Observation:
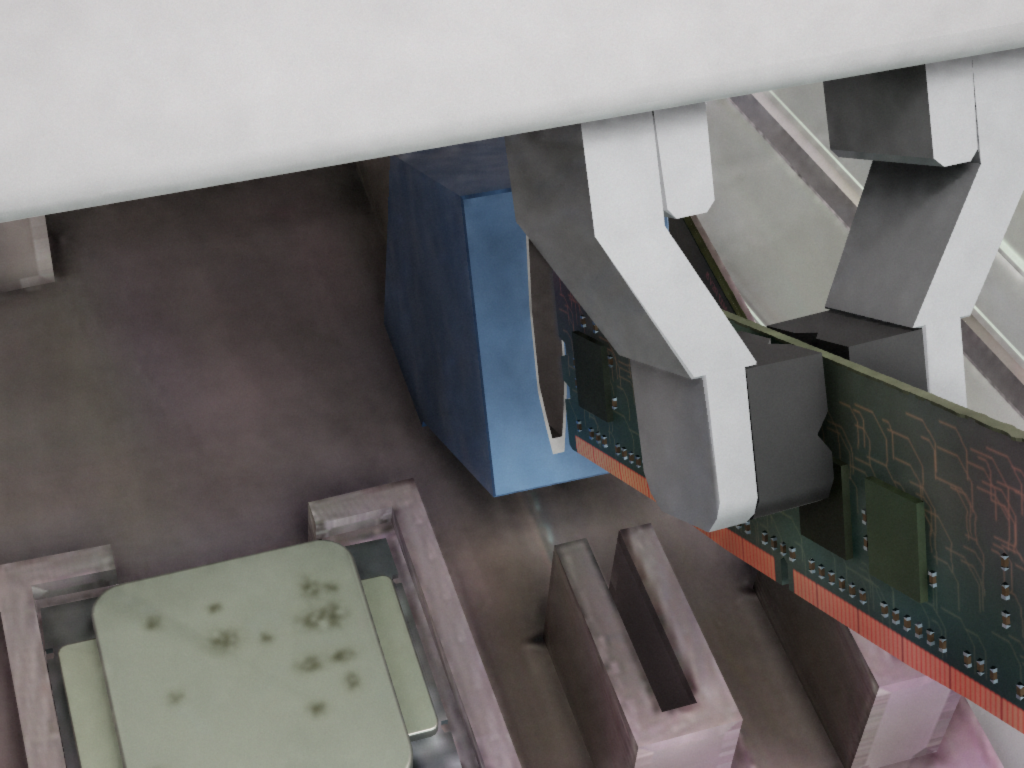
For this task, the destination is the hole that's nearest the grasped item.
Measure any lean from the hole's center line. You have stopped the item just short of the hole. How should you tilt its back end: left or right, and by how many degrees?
Left, 5°

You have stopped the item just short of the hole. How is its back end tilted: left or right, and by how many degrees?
Right, 5°
